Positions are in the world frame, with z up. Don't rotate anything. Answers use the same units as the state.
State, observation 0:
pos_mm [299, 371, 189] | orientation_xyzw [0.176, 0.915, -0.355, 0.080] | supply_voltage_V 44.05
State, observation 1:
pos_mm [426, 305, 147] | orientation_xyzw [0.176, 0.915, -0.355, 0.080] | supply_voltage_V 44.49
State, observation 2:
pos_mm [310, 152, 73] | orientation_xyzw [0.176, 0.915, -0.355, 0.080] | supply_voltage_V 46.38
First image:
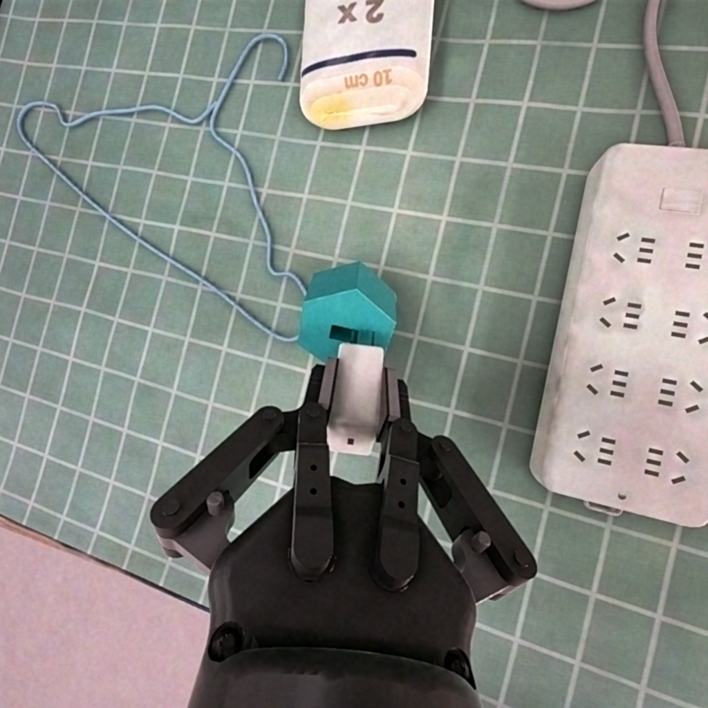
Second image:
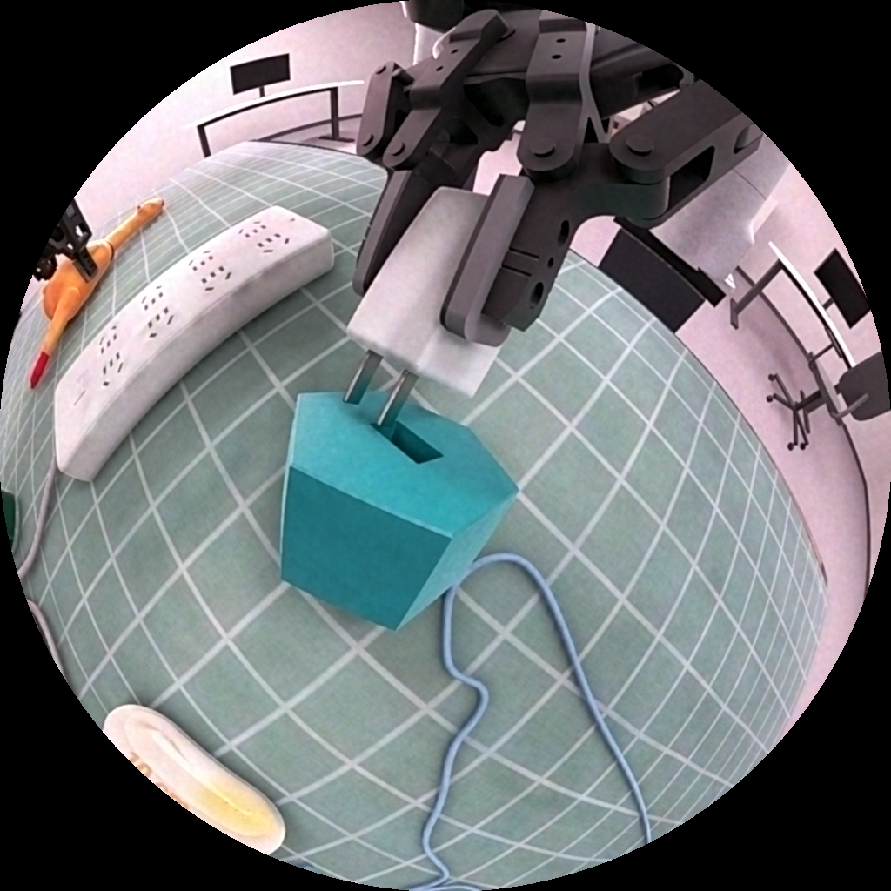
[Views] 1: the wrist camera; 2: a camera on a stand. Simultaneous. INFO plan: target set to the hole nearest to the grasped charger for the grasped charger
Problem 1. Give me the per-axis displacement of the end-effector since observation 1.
[-116, -153, -74]
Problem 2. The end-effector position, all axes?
[310, 152, 73]
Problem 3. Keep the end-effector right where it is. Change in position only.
[0, 0, 0]
